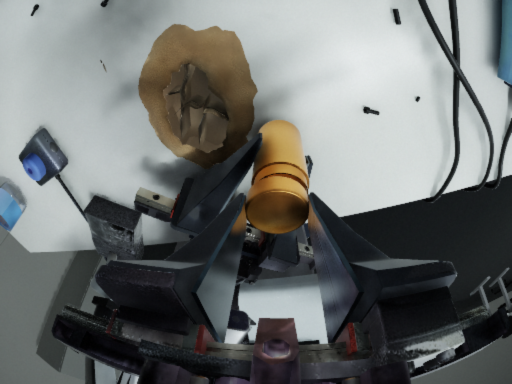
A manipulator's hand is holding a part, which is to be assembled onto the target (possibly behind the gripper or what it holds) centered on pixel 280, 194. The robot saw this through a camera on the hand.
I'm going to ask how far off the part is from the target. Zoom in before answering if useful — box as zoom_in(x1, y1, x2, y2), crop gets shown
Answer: zoom_in(210, 140, 330, 260)
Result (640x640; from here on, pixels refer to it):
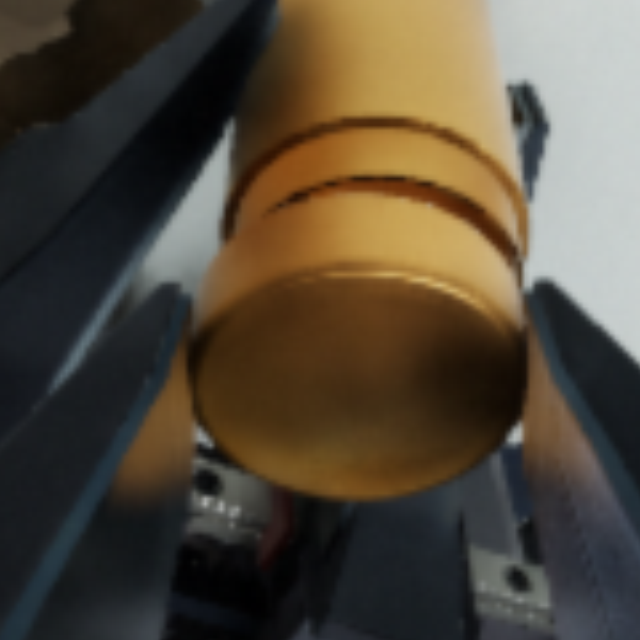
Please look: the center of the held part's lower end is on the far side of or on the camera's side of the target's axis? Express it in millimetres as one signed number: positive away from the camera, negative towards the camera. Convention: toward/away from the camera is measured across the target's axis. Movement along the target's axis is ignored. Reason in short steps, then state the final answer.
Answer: Leading end at (357,323), target at (376,291)
Gap along the axis ≈ 3.1 mm
Pushed straight on, it lands at (357,302)
Its miss has a component of 10.6 px away from the camera
Scale that way ≈ 7.05 px/mm
Offset = 10.6 / 7.05 = 1.5 mm
Answer: 1.5
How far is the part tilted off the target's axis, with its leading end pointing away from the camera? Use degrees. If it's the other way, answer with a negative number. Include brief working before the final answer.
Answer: Leading end at (357,323)
10 mm back along its center line: (358,394)
If it were straight, that would be at (357,396)
The difference has a component of 2.2 px towards the camera
At about 6.97 px/mm, that's 2.2 / 6.97 = 0.3 mm
Its tail end leans asin(0.3 / 10) = 2° that way, so its leading end points away from the camera
Answer: 2
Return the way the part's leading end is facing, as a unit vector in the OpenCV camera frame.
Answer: [0.06, -0.65, 0.75]
